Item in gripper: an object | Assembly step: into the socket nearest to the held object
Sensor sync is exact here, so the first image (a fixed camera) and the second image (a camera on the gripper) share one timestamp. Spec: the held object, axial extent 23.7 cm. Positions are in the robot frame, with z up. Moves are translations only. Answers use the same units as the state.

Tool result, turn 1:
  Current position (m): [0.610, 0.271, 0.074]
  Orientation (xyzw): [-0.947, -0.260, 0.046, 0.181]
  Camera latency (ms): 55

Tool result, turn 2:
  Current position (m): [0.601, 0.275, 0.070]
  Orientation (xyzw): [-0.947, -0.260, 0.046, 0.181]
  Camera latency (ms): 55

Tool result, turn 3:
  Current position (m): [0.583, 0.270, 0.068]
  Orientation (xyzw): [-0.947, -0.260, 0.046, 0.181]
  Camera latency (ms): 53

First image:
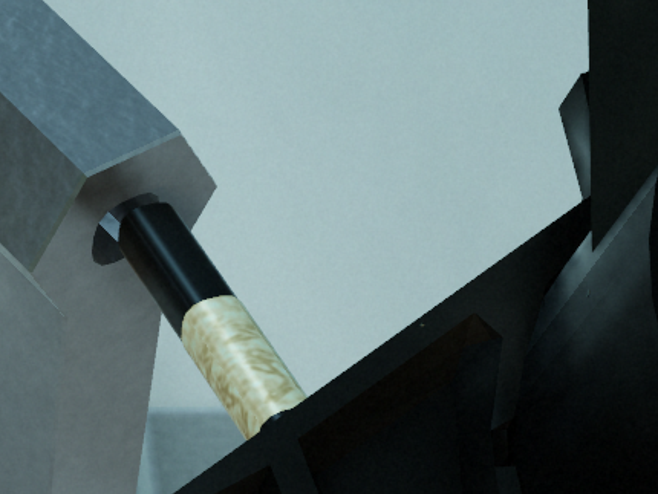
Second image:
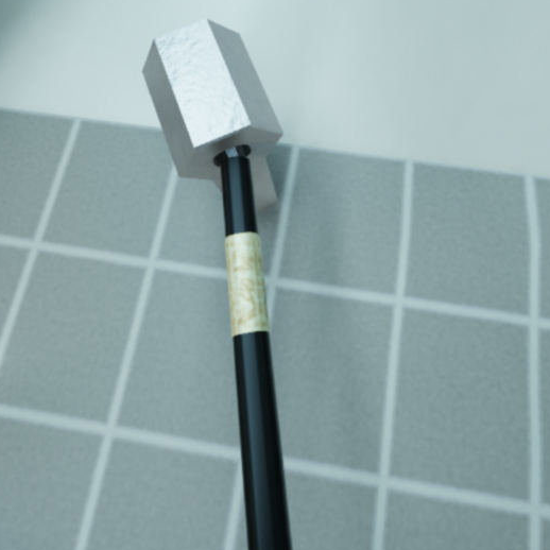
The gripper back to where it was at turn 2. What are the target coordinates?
[0.601, 0.275, 0.070]
